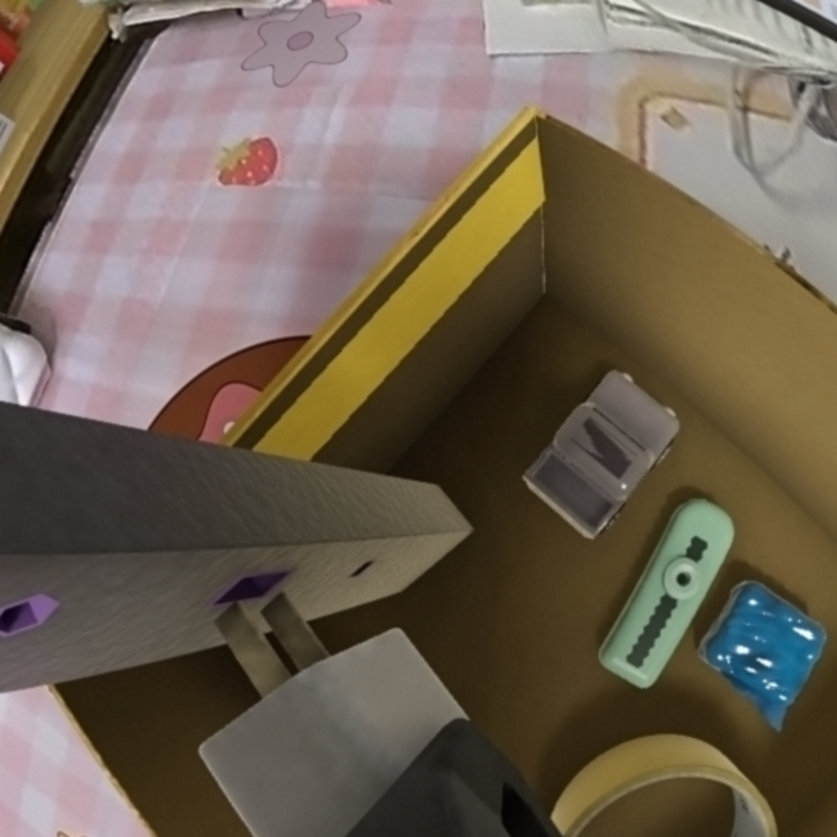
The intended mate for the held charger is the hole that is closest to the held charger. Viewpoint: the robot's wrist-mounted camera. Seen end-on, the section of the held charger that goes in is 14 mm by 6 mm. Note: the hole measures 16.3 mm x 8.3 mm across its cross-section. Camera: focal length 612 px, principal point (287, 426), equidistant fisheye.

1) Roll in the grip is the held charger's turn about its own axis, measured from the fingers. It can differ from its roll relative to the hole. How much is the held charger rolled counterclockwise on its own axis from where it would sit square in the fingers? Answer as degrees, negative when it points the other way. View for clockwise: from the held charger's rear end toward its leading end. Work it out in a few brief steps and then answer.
Across its leading end, its midline runs from (239, 615) to (261, 594)
Square in the fingers, that would run from (237, 615) to (262, 594)
So it's rolled about 6° counterclockwise
=> 6
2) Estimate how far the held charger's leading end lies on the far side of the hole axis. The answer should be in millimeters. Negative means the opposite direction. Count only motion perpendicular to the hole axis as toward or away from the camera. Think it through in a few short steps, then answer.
Leading end at (250, 605), hole at (253, 587)
Gap along the axis ≈ 5.0 mm
Pushed straight in, it lands at (234, 581)
Its miss has a component of 15.8 px to the near side
Scale that way ≈ 1.55 px/mm
Offset = 15.8 / 1.55 = 10.2 mm
=> -10.2
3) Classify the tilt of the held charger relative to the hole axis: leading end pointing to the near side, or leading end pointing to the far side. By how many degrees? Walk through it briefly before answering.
If it were straight, the held charger would be seen about 76° from end-on
It's seen about 75° from end-on
Its rear end leans 76 - 75 = 1° to the near side, so its leading end points to the far side
=> 1° to the far side
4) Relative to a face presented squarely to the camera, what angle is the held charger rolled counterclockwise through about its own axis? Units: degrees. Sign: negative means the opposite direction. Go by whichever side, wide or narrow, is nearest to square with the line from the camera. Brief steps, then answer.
Across its leading end, its midline runs from (239, 615) to (261, 594)
Square to the camera, that would run from (234, 615) to (265, 595)
So it's rolled about 34° counterclockwise
=> 34
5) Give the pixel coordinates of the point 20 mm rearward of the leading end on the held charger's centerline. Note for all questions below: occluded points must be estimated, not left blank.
(319, 707)
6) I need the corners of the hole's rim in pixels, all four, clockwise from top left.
(212, 605), (243, 577), (290, 571), (262, 596)
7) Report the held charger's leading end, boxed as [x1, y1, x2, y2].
[212, 590, 285, 621]
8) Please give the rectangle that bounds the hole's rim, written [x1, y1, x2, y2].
[212, 571, 290, 605]
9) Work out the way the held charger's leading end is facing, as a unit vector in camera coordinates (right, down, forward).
[-0.55, -0.71, 0.44]
